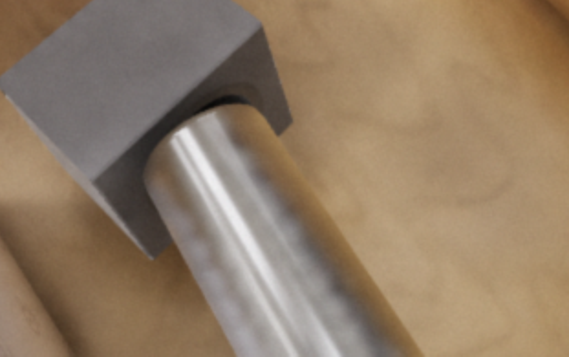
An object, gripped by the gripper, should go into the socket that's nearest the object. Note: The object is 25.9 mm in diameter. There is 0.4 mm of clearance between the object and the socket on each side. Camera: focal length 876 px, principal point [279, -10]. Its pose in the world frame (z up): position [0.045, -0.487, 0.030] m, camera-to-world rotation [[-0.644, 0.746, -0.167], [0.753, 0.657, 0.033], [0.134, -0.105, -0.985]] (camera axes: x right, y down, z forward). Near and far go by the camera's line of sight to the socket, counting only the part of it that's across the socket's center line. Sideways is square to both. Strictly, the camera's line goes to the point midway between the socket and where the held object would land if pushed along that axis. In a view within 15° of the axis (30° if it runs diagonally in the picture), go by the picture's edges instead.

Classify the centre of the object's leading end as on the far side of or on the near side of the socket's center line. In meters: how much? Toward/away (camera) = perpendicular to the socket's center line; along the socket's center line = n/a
0.013 m to the near side
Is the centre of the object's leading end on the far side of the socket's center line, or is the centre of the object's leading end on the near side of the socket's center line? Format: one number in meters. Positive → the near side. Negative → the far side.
0.013
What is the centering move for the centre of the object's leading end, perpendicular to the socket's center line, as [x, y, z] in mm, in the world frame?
[0.1, 7.5, -10.9]
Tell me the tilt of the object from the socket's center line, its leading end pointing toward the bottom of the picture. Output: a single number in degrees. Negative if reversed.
-15
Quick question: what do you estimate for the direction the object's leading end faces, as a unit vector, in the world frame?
[-0.26, -0.81, -0.53]
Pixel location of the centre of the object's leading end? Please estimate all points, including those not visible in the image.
[201, 145]
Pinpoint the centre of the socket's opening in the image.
[206, 148]
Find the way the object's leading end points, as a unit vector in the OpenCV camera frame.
[-0.51, -0.67, 0.54]
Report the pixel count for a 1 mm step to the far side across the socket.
2.4
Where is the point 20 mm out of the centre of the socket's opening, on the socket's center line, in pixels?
[272, 207]
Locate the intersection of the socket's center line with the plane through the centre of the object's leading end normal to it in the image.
[226, 165]
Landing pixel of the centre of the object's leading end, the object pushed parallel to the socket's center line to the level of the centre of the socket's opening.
[180, 127]
